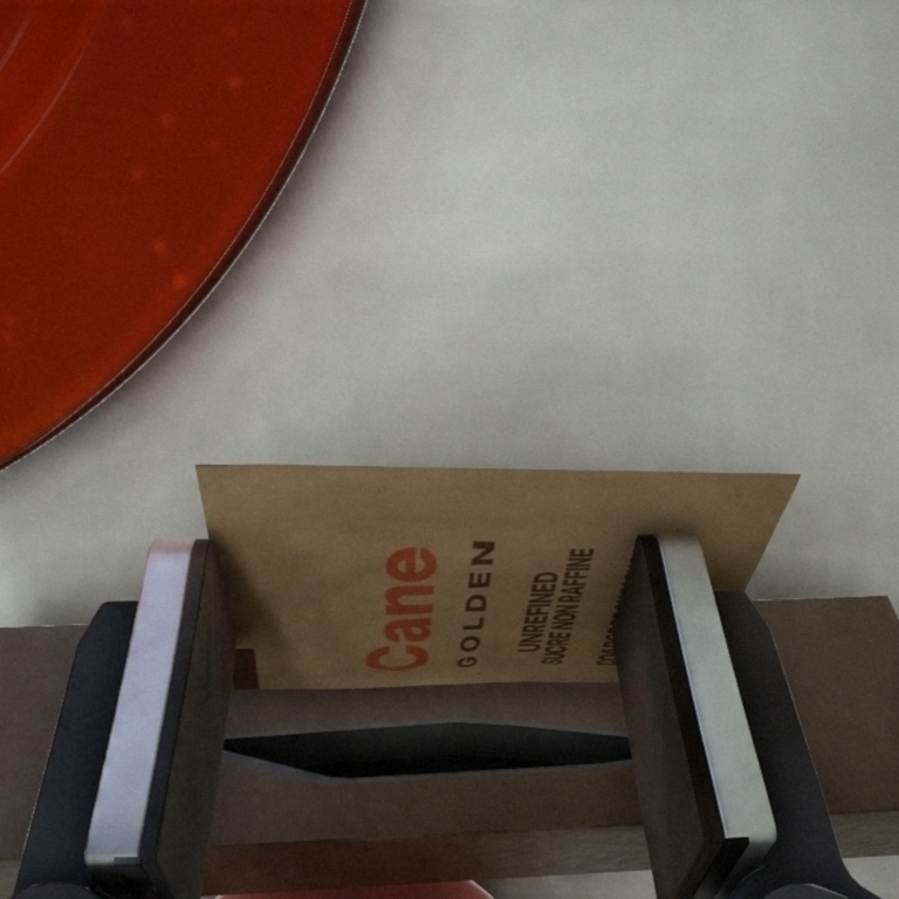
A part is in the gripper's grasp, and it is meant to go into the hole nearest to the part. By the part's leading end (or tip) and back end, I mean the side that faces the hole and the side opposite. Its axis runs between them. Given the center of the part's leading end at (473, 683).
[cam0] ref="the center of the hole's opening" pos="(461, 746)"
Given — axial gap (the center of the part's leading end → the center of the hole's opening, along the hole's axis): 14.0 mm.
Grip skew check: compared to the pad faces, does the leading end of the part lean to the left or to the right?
Left
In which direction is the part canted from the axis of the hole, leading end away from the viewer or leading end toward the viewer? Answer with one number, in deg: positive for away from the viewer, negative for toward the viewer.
-2.4
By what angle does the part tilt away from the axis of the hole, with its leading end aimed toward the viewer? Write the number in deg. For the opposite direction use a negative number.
2.4
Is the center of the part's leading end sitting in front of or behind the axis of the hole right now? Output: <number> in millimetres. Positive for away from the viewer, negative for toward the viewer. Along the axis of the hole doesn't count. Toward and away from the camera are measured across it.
2
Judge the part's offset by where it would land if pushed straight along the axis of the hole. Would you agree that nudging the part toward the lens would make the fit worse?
No
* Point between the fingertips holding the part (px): (429, 557)
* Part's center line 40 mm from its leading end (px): (502, 484)
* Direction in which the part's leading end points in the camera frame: [-0.06, 0.71, 0.71]
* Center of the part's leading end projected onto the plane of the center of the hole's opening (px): (467, 731)
